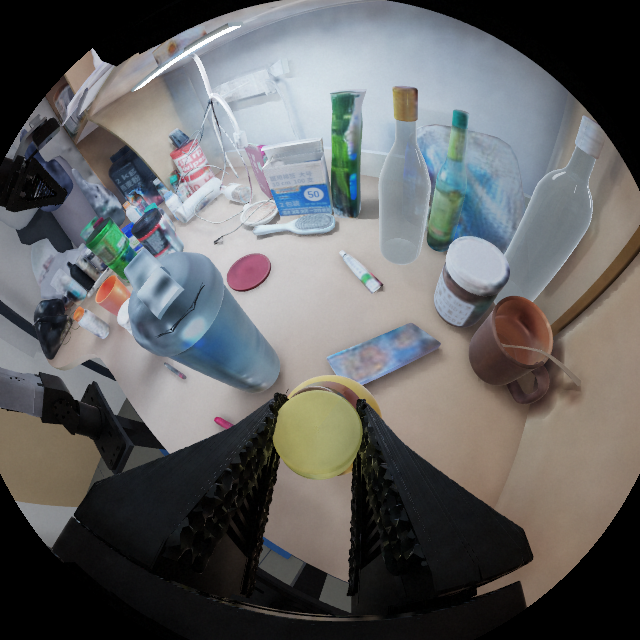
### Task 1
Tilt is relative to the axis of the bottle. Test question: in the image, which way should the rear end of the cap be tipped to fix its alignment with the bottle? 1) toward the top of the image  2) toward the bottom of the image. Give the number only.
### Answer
2

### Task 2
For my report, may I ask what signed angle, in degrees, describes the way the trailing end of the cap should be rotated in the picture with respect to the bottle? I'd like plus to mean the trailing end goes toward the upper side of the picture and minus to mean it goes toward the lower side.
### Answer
-12.9°

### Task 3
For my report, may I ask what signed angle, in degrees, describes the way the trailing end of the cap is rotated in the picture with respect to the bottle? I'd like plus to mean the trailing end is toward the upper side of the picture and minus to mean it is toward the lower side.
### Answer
+12.9°

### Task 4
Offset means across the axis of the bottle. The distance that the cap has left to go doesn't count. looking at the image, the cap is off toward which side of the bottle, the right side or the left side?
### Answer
the right side

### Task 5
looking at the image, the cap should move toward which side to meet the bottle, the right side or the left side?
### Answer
the left side

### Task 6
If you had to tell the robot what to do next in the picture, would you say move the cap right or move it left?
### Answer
I'd say move it left.

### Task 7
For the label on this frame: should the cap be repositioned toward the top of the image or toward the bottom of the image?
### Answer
Top

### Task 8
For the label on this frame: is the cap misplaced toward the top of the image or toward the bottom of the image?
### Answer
Bottom

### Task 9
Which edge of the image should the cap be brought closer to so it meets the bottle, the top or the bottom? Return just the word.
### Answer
top

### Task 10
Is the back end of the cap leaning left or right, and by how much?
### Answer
Right, 7.6°

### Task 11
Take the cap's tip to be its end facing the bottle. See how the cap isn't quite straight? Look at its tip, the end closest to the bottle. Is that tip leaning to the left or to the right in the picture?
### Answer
Left
